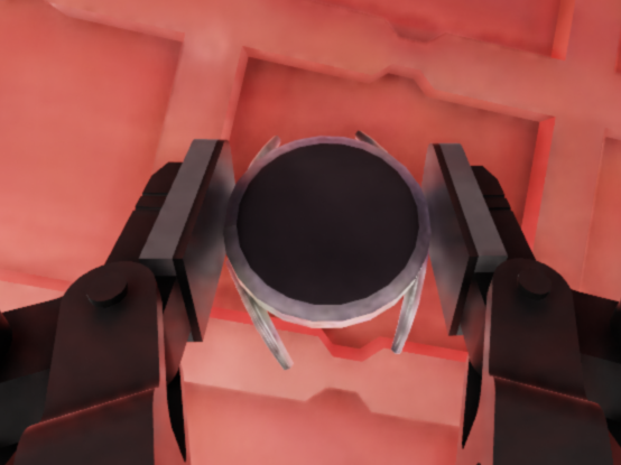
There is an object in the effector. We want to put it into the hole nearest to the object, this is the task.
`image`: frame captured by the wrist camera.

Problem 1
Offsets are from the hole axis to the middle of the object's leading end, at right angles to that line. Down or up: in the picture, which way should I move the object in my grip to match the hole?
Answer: up
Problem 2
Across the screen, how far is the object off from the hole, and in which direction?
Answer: 13 mm to the left
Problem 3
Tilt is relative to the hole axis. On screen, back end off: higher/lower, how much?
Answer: Higher, 31.0°
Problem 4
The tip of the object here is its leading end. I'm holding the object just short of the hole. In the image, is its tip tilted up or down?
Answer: Down
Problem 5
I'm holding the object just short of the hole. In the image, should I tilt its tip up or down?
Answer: Up
